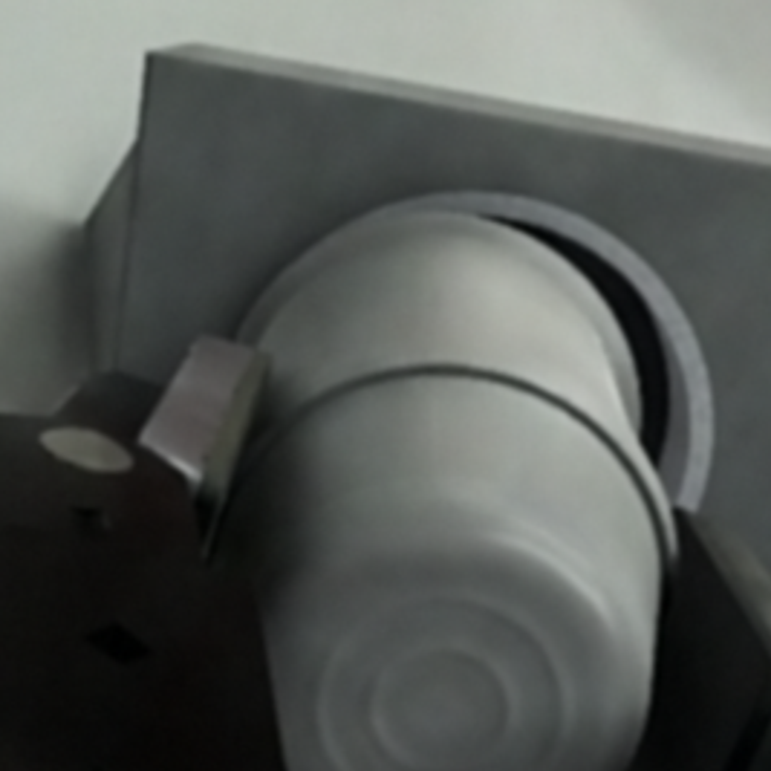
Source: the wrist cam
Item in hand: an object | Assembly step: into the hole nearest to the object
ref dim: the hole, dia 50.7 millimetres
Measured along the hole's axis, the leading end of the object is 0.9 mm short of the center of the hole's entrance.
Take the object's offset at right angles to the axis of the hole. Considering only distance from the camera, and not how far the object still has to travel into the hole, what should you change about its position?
Move it farther from the camera
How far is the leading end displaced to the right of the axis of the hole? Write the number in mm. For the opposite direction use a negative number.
-3.8
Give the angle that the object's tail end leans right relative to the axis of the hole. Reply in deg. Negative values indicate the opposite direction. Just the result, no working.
-0.4
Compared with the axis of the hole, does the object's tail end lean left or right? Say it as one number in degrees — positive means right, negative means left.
-0.4
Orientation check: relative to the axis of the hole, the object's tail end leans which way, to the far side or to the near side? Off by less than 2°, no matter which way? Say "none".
none
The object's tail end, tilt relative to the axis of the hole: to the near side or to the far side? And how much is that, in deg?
0.2° to the far side
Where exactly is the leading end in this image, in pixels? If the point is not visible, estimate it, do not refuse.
[430, 420]
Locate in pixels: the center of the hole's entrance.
[466, 443]
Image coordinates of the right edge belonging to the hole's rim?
[690, 419]
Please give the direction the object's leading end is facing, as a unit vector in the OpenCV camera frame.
[0.00, -0.36, 0.93]
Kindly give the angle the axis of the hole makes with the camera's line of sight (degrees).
16.4
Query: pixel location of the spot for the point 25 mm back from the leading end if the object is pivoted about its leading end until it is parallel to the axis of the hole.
[434, 489]
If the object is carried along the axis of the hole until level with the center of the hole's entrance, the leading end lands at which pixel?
[430, 418]
